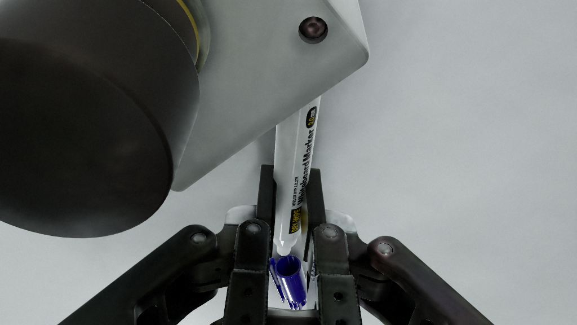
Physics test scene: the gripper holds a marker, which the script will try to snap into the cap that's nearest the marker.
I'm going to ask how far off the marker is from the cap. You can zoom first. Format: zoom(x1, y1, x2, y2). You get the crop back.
zoom(220, 200, 320, 300)
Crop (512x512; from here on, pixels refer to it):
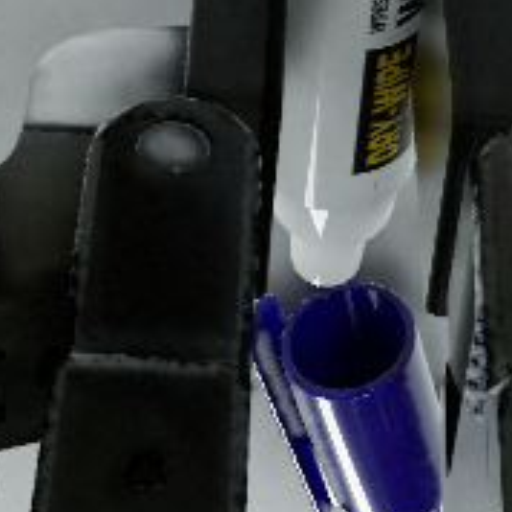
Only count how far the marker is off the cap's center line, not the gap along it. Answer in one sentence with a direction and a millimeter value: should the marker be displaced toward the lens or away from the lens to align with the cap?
It should be displaced 2.9 mm away from the lens.
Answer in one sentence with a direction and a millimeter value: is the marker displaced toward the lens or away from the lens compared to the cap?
It is displaced 2.9 mm toward the lens.
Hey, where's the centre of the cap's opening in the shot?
(347, 337)
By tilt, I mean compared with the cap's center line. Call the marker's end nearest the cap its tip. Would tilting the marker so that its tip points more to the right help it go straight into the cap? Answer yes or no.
yes
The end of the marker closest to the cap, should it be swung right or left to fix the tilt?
It should be swung right.
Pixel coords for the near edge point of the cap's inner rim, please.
(363, 385)
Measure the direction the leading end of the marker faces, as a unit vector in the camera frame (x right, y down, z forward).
[-0.06, 0.67, 0.74]
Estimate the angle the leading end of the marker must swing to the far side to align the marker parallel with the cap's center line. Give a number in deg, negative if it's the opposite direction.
-11
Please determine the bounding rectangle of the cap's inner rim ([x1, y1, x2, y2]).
[289, 288, 404, 388]
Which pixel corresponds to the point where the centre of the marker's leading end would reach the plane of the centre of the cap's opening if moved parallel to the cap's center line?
(346, 361)
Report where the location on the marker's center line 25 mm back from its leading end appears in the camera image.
(335, 163)
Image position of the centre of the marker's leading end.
(322, 291)
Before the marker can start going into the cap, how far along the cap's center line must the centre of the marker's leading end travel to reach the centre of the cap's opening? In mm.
12.9 mm
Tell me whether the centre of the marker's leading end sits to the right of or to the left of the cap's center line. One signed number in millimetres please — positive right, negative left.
-0.9
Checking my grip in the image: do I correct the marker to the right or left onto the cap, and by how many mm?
Right, 0.9 mm
